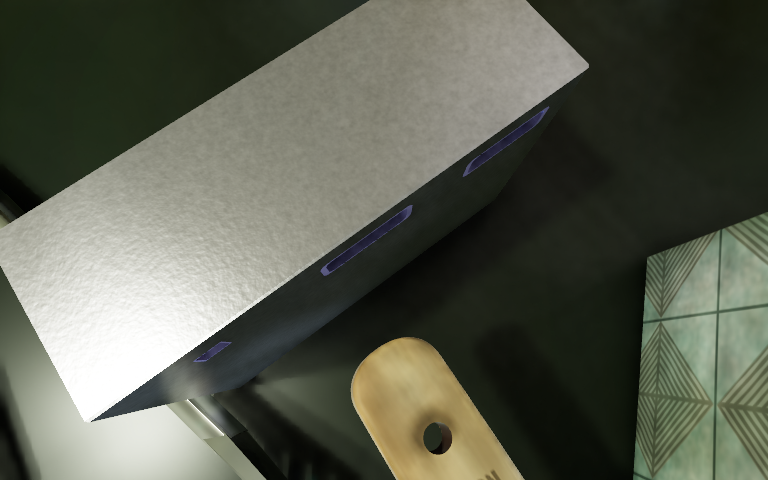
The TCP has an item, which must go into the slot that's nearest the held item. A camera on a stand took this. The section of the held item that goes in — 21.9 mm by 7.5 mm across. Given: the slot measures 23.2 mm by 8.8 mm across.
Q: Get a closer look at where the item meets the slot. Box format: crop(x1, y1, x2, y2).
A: crop(110, 120, 460, 470)
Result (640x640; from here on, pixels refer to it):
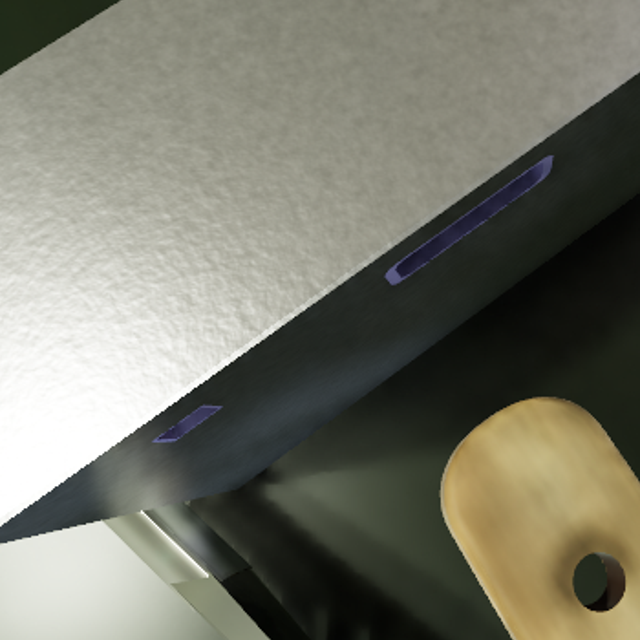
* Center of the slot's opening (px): (471, 220)
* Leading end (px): (488, 418)
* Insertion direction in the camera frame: [-0.60, -0.78, 0.20]
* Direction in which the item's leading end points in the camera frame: [-0.55, -0.81, 0.19]
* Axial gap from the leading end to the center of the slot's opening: 21.3 mm
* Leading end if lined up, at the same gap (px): (572, 354)
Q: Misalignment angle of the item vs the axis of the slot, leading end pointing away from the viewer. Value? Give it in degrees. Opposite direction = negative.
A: -1
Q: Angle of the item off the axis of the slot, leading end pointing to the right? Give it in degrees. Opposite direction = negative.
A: 3
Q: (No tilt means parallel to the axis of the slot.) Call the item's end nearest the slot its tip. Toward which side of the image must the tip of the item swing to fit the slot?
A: Left
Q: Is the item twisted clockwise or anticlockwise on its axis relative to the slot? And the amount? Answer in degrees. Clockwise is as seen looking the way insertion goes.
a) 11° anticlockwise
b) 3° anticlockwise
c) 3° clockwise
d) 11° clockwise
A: d
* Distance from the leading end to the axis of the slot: 13.0 mm
